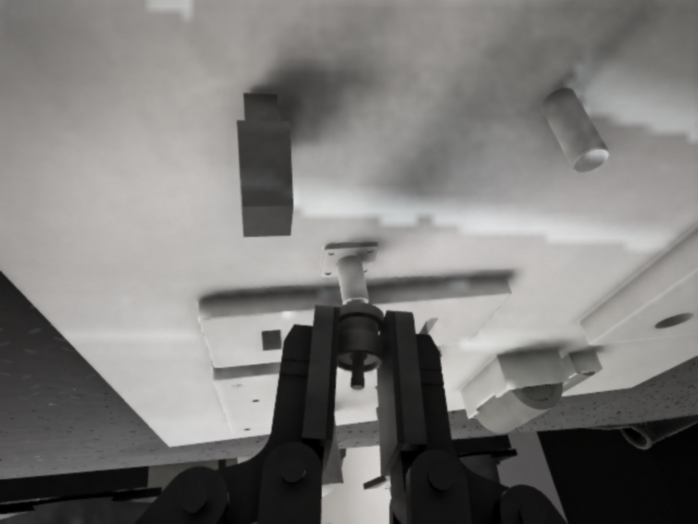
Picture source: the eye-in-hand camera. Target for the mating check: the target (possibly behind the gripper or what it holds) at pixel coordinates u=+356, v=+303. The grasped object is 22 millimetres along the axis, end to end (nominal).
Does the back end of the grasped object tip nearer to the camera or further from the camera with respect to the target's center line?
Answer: nearer
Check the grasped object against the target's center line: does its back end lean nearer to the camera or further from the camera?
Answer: nearer
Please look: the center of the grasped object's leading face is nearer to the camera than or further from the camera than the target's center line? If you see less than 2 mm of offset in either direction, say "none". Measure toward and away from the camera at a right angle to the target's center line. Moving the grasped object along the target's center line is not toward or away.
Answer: nearer
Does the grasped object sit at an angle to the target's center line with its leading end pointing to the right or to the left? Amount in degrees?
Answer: 9.5 deg right
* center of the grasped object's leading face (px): [358, 315]
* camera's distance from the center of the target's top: 14.9 cm
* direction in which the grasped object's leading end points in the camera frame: [0.03, -0.79, 0.61]
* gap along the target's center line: 7.2 mm
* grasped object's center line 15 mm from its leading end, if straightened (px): [367, 364]
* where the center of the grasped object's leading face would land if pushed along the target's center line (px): [354, 293]
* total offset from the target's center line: 6.9 mm
